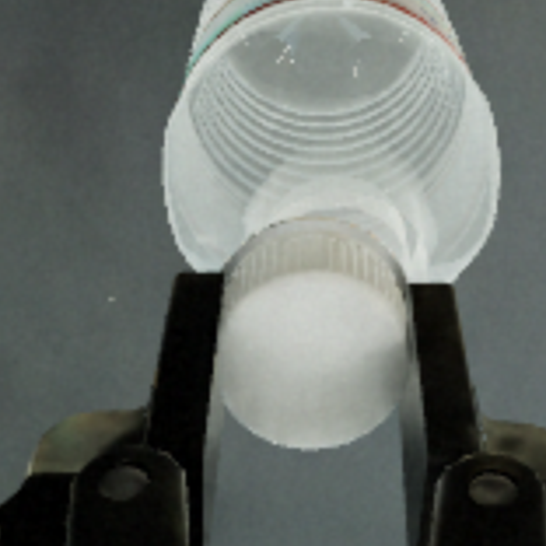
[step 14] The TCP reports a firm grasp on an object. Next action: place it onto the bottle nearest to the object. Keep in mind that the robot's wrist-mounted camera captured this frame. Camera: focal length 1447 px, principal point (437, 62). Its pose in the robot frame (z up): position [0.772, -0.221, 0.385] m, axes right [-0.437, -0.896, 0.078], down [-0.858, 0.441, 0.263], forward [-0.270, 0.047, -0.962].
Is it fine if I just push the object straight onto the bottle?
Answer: No. Shift the object 3.5 mm to the right and 2.0 mm away from the viewer. Then push it straight on.

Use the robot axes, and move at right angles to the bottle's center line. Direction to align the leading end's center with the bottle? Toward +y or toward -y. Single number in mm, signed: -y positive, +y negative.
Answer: 2.2

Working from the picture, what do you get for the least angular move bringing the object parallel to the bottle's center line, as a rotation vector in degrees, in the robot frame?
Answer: [0, 2, 0]

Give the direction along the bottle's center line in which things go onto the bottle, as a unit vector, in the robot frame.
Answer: [0.00, 0.00, -1.00]

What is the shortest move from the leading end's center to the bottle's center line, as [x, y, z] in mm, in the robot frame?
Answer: [-3.3, -2.2, 0.0]

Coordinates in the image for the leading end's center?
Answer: (312, 306)

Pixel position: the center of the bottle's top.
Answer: (336, 276)

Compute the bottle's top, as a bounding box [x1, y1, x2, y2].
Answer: [260, 206, 411, 345]

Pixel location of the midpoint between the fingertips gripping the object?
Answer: (312, 331)

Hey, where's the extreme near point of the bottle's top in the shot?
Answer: (335, 205)

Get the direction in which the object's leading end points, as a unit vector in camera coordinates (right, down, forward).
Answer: [-0.09, -0.29, 0.95]

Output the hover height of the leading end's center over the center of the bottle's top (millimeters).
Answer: 14.6 mm

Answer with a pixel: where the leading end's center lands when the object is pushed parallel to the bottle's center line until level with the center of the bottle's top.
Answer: (312, 264)

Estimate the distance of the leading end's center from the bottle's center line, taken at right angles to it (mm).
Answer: 4.0 mm
